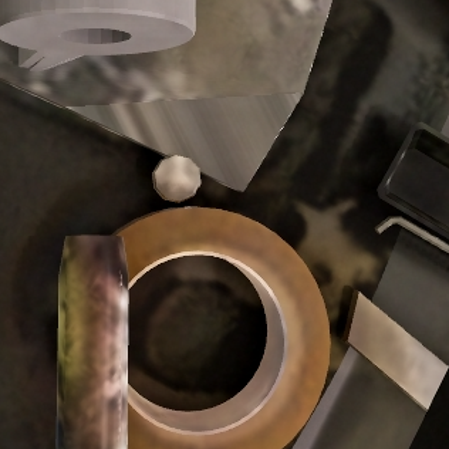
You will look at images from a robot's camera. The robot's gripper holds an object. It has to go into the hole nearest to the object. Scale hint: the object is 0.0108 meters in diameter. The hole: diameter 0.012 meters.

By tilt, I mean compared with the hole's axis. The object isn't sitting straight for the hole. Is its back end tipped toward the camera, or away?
Toward
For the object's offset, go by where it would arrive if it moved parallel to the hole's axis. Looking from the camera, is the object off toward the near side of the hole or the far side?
Near side
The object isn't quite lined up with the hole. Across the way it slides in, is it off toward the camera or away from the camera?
toward
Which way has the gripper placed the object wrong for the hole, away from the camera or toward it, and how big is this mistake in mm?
Toward the camera, 3 mm.
